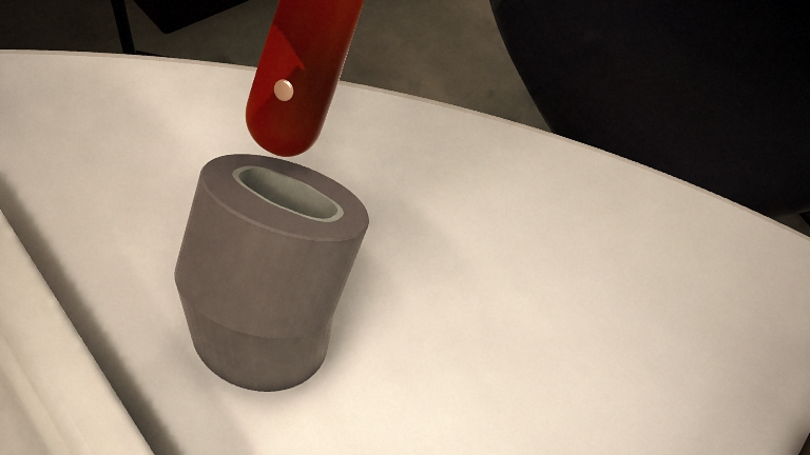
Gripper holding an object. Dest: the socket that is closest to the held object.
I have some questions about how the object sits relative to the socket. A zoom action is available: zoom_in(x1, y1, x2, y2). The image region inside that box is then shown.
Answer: zoom_in(80, 30, 390, 340)
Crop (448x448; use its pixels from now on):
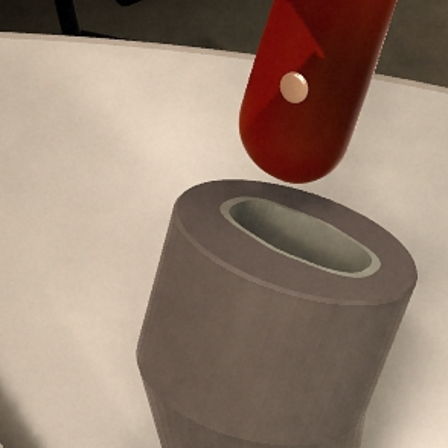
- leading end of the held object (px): (278, 177)
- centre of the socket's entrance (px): (301, 235)
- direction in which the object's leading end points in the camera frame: [-0.36, 0.84, 0.39]

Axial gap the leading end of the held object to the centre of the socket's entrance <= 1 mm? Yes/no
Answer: no
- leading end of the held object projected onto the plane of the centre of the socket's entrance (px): (271, 200)

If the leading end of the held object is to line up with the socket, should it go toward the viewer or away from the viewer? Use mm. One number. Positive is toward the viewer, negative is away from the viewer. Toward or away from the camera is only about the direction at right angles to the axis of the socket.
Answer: +10

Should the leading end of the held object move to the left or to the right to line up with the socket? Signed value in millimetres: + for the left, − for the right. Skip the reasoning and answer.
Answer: -6

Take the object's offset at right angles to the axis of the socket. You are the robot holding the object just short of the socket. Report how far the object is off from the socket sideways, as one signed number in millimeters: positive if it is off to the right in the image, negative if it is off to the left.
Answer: -6 mm
